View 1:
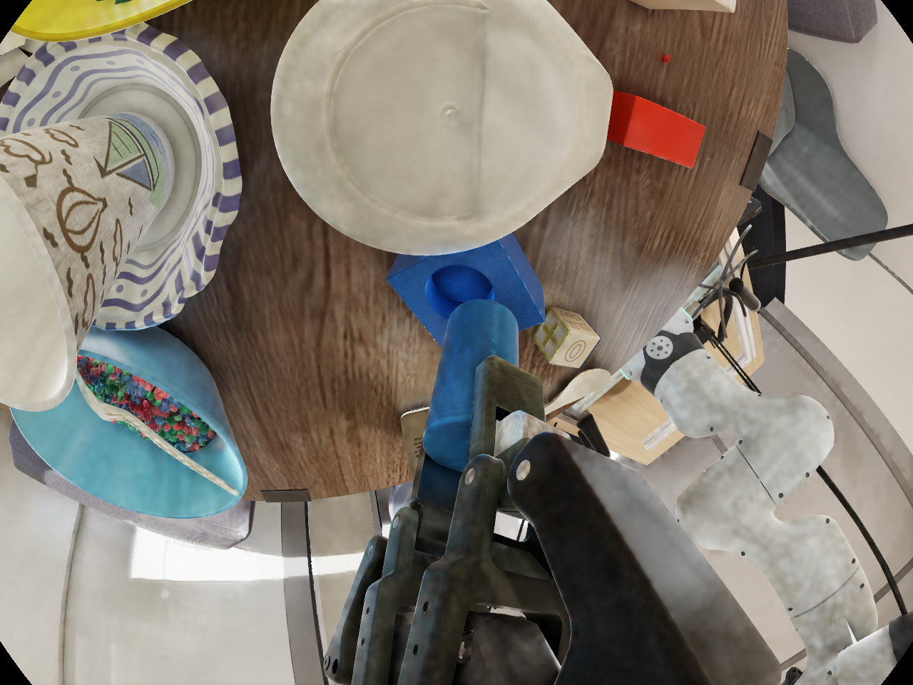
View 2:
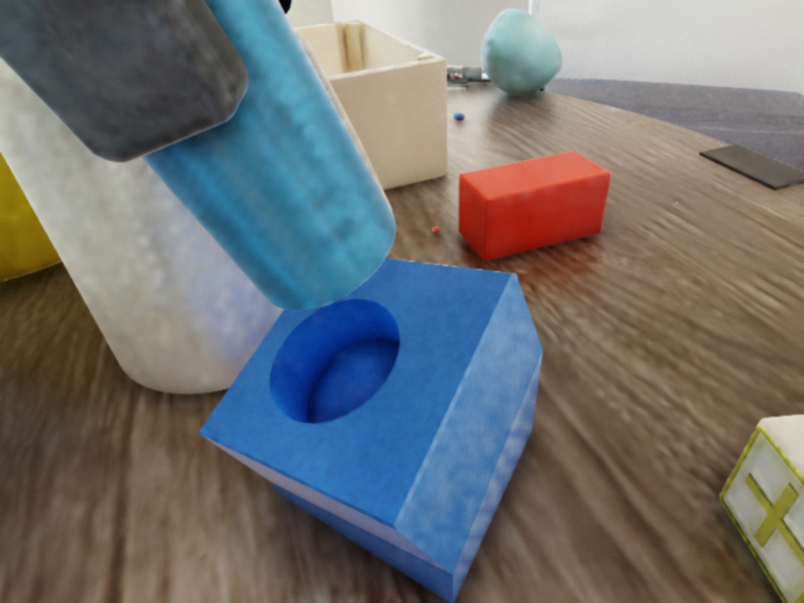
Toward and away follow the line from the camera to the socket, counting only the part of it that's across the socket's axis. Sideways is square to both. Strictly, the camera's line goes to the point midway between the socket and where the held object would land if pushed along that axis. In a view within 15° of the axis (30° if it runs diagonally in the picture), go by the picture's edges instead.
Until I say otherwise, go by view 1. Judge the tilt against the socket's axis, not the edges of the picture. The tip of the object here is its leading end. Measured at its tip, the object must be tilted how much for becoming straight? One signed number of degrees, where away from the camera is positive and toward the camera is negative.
-2°
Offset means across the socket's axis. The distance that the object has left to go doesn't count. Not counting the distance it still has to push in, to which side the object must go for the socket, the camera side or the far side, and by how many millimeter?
To the far side, 1.6 mm.
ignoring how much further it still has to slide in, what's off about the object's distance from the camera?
it's too close
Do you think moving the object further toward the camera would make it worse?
Yes
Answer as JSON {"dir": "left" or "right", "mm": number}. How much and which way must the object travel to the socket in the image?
{"dir": "left", "mm": 12.5}
